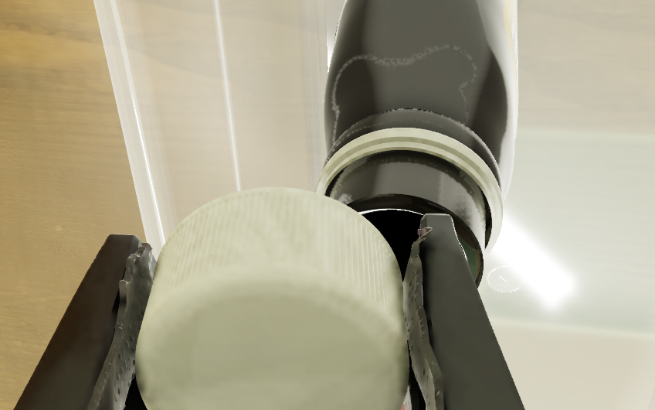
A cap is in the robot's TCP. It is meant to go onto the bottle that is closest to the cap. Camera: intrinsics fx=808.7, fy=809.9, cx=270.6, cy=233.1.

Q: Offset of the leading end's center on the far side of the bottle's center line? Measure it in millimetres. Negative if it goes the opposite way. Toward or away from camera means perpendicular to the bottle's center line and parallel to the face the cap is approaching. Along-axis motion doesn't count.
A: -9.0
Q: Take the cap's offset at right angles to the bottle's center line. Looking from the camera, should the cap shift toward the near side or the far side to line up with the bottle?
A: Far side
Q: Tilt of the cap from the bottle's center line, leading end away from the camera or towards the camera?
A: Away
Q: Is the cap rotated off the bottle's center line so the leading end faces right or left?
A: Left
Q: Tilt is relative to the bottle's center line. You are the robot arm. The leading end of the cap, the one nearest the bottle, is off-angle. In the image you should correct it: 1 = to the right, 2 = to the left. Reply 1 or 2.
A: 1
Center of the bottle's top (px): (396, 265)
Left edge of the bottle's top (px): (314, 244)
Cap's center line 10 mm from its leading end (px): (273, 349)
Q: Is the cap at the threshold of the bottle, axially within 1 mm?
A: No
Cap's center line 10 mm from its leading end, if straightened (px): (257, 354)
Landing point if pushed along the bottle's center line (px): (311, 192)
